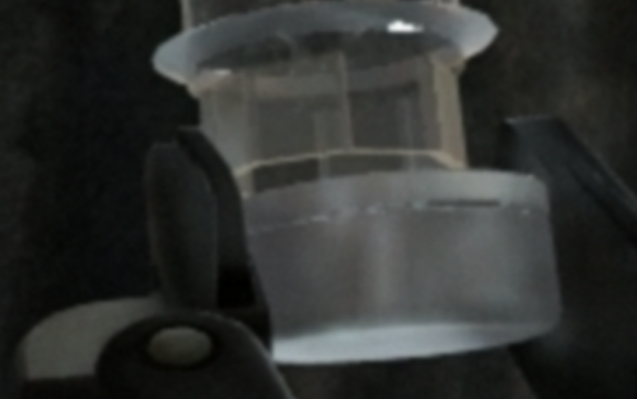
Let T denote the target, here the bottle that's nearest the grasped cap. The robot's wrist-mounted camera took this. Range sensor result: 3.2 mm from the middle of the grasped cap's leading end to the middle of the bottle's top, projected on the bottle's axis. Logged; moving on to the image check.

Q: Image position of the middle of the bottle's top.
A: (337, 176)
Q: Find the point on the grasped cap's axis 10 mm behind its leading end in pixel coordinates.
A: (392, 318)
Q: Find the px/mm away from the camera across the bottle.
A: 2.1
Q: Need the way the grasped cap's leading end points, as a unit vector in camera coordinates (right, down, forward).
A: [-0.07, -0.95, 0.31]
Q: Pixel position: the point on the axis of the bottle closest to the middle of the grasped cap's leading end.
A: (341, 212)
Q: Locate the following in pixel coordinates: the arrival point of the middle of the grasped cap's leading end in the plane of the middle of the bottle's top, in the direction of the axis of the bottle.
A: (375, 167)
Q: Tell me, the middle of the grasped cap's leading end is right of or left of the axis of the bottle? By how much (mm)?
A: Right, 3 mm
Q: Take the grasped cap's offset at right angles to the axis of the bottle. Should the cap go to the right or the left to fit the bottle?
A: It should go to the left.
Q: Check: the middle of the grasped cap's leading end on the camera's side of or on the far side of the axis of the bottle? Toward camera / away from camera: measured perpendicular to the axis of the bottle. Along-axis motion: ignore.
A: Camera's side
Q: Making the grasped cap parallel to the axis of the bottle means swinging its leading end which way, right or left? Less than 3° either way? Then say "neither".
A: neither
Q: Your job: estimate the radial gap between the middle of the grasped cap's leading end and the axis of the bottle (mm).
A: 4 mm
